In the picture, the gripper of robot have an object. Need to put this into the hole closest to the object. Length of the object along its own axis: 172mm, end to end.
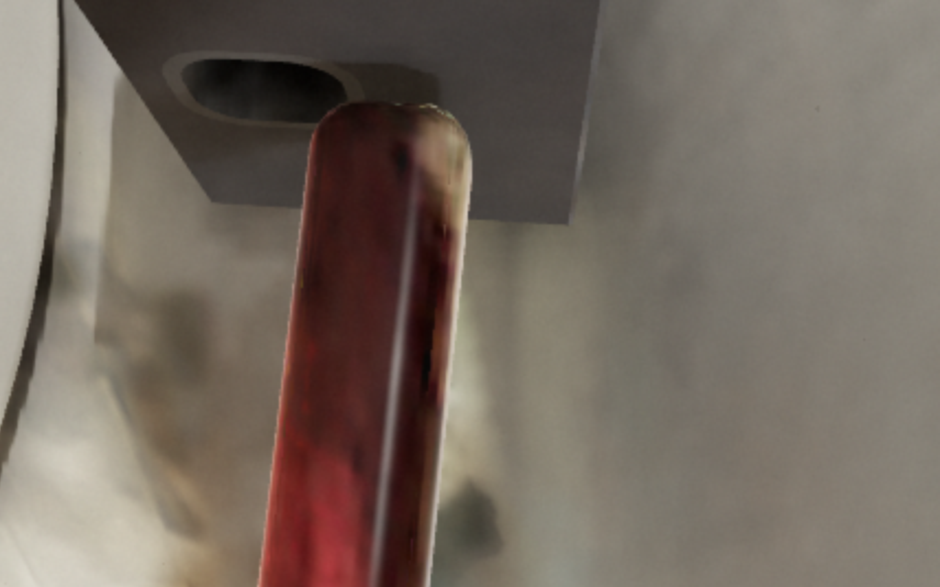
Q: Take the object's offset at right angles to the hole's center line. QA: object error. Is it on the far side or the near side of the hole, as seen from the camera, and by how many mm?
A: Near side, 6.0 mm
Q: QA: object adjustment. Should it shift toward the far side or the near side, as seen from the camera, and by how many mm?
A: Far side, 6.0 mm
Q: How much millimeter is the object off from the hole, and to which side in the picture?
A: 12.8 mm to the right
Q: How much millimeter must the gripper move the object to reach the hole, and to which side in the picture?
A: 12.8 mm to the left
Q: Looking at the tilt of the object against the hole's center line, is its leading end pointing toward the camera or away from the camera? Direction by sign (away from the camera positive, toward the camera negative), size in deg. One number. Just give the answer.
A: -1
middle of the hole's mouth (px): (266, 92)
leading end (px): (396, 112)
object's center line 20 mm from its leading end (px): (375, 316)
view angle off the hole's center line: 67°
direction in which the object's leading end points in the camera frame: [0.10, -0.99, 0.09]
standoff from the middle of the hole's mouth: 2.8 mm
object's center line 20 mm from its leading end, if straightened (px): (373, 315)
